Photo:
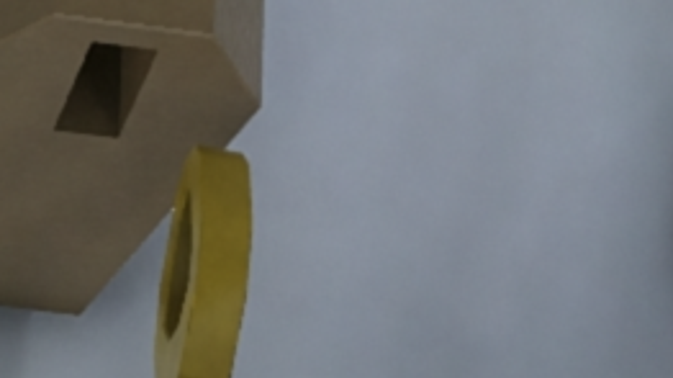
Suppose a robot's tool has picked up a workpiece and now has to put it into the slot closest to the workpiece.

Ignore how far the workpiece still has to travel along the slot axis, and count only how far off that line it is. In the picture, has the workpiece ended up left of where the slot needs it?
No
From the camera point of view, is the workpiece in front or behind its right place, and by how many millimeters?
Behind, 2.0 mm
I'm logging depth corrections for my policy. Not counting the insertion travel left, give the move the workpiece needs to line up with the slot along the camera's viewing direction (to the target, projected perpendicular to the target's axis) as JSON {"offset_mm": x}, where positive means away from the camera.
{"offset_mm": -2.0}
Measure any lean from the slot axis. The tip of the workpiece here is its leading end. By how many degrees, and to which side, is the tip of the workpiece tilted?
3° to the right
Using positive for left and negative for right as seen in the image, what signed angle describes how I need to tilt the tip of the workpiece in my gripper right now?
3°
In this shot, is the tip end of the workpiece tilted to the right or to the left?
It's tilted to the right.
